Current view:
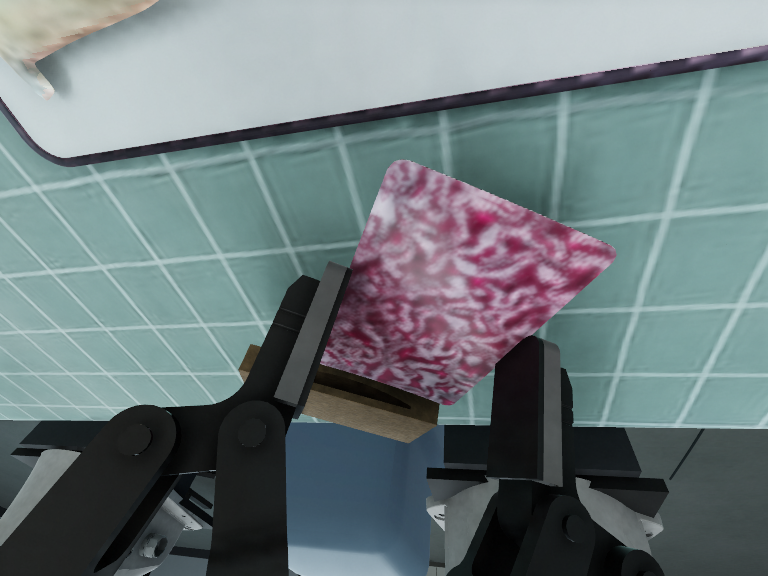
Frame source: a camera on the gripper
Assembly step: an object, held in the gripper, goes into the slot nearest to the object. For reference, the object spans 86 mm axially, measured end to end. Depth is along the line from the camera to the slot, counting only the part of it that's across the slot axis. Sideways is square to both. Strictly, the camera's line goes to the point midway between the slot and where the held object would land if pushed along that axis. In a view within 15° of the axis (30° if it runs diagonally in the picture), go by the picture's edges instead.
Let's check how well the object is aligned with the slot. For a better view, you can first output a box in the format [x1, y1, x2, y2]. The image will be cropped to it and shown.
[240, 60, 670, 490]
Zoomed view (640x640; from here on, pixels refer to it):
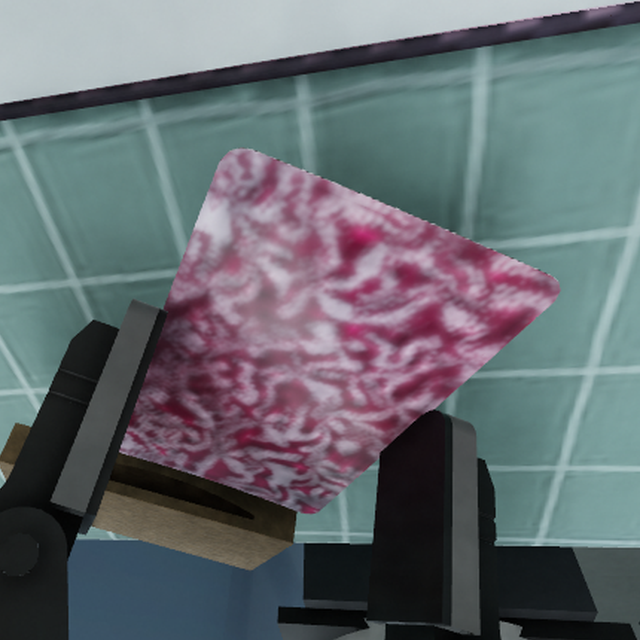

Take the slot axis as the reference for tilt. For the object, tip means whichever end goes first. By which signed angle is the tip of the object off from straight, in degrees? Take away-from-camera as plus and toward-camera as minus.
-12°

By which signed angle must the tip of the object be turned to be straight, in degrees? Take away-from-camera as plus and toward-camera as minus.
+12°

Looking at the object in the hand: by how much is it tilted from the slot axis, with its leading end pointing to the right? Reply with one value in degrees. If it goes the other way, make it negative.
-3
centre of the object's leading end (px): (213, 482)
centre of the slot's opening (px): (152, 481)
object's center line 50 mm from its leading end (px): (299, 364)
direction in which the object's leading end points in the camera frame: [-0.33, 0.64, 0.69]
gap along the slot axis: 14.9 mm
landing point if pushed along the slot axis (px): (203, 498)
